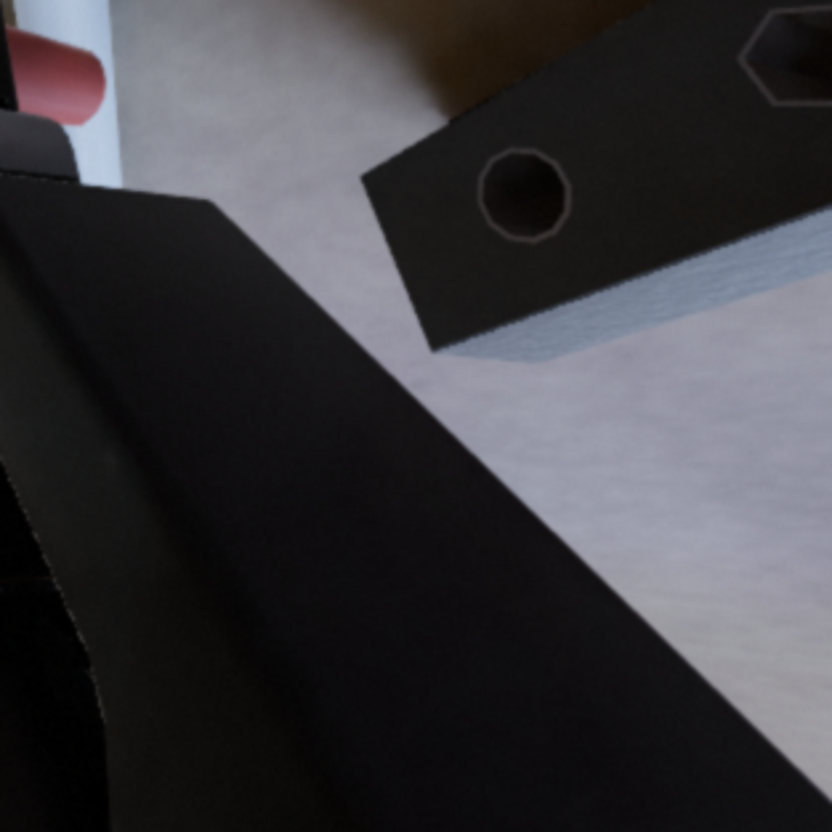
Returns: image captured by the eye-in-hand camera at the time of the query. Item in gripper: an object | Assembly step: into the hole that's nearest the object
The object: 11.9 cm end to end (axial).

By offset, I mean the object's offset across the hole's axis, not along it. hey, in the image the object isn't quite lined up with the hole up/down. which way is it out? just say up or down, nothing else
up

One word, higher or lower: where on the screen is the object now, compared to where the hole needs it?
higher

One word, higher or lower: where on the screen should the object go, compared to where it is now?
lower

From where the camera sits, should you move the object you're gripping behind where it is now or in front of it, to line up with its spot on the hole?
Behind

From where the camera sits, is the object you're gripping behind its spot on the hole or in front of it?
In front
